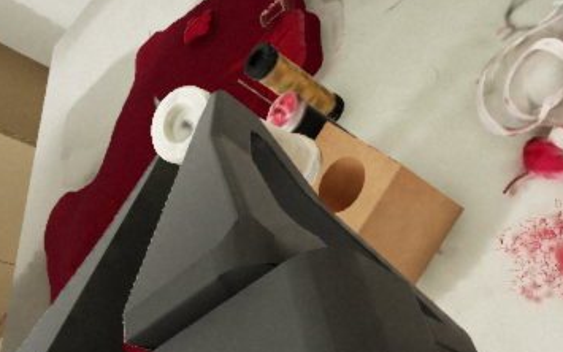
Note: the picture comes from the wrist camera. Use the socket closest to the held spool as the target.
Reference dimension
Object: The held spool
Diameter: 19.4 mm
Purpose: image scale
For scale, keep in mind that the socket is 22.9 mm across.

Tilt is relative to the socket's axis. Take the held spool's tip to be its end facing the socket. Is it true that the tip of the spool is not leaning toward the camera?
Yes
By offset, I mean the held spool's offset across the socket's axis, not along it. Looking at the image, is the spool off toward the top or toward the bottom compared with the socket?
It's off toward the bottom of the image.
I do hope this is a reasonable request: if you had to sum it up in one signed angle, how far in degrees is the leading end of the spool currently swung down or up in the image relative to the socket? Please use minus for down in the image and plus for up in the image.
+6°
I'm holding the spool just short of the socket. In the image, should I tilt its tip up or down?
Down
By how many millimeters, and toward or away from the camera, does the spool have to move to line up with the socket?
2 mm away from the camera.
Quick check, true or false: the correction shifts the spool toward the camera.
False
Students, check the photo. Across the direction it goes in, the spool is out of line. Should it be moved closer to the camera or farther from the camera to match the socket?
Farther
